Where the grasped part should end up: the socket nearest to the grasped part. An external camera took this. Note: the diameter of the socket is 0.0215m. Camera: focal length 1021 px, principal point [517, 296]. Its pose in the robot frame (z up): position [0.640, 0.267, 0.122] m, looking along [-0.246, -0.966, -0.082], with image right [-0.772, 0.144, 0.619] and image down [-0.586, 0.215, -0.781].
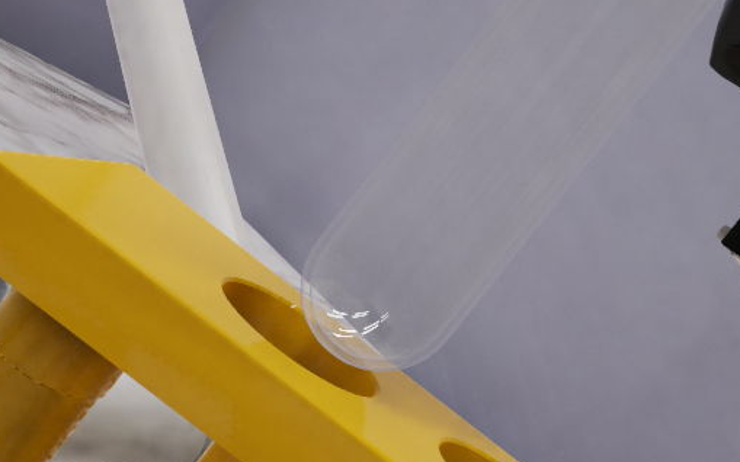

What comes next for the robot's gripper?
Move the grasped part 4.1 mm left and 1.2 mm towards the camera. Then guide it straight in.

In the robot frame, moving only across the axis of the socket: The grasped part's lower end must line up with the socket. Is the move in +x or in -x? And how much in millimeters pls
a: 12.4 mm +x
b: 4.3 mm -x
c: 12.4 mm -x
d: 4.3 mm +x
d

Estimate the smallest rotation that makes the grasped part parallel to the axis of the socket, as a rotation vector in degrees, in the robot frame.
[0, 0, 0]

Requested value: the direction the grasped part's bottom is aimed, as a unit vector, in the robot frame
[0.00, 0.01, -1.00]
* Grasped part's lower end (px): [333, 353]
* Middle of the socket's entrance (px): [302, 336]
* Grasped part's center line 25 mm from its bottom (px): [461, 190]
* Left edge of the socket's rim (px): [226, 279]
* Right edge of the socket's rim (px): [377, 392]
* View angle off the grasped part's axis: 77 degrees
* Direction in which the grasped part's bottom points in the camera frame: [-0.62, 0.78, 0.07]

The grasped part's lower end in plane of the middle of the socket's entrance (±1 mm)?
Yes
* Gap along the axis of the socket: 0.4 mm
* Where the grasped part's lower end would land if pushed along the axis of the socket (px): [331, 355]
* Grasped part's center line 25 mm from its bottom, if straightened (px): [460, 189]
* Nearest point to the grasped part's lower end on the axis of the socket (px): [304, 334]
